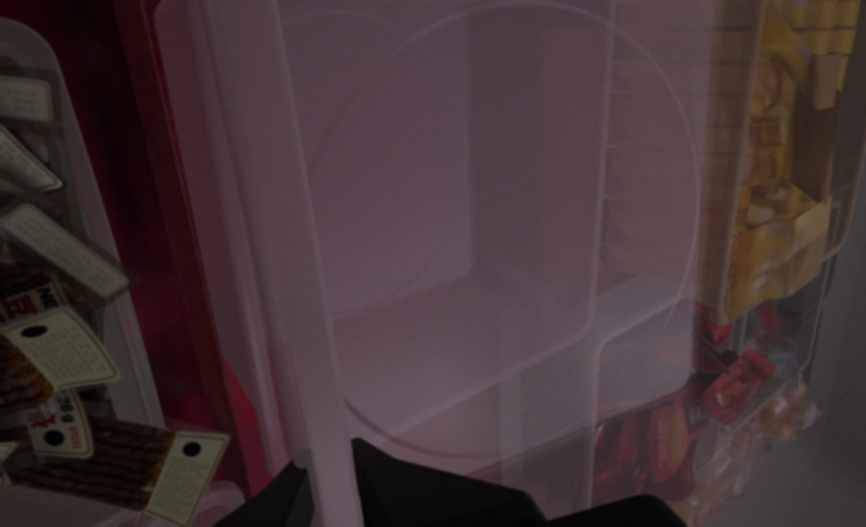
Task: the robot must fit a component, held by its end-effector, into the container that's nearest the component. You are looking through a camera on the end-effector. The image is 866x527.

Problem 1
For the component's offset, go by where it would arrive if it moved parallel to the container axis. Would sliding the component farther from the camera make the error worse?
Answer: No
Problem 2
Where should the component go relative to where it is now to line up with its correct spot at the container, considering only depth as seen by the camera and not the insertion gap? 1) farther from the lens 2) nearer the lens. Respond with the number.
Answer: 1
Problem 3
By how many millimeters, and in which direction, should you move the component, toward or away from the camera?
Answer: 19 mm away from the camera
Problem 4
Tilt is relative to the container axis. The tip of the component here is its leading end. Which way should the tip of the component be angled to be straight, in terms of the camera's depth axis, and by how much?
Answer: Toward the camera, 14°
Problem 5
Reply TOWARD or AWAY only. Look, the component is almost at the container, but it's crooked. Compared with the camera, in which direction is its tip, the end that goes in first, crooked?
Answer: AWAY
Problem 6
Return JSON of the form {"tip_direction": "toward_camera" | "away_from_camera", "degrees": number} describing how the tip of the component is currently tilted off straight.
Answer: {"tip_direction": "away_from_camera", "degrees": 14}
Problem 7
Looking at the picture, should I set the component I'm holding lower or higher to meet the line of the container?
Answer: higher
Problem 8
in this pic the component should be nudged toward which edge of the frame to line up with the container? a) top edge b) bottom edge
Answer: a
